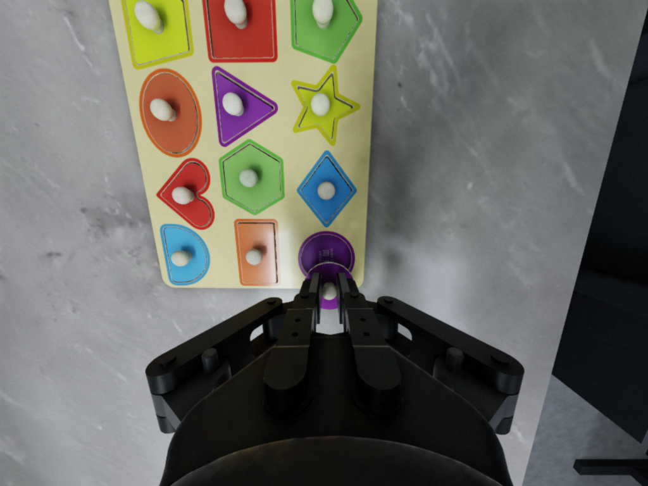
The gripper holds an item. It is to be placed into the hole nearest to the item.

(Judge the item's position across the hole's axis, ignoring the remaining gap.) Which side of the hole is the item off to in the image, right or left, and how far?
Right, 2.3 mm

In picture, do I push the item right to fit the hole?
No

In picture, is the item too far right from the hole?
Yes

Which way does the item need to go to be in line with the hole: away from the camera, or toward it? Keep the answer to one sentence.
It needs to go toward the camera.
